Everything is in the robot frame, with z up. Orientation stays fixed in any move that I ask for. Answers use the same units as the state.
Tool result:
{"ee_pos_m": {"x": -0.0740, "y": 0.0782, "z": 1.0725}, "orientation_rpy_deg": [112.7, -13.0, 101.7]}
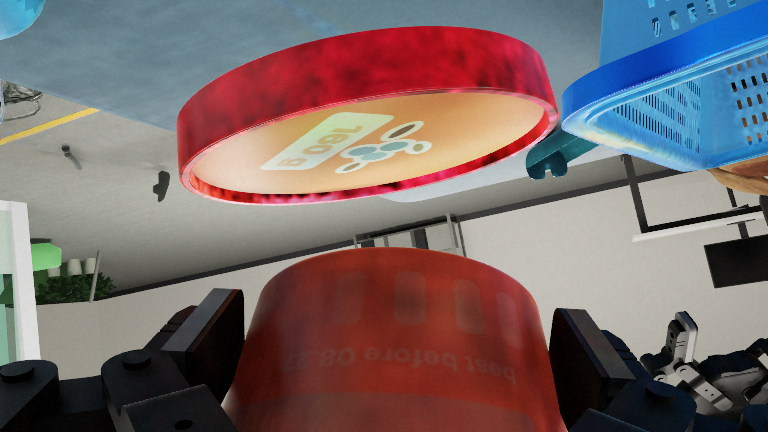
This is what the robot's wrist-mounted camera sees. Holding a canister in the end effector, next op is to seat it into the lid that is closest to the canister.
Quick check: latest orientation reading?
[112.7, -13.0, 101.7]
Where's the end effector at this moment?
{"x": -0.0740, "y": 0.0782, "z": 1.0725}
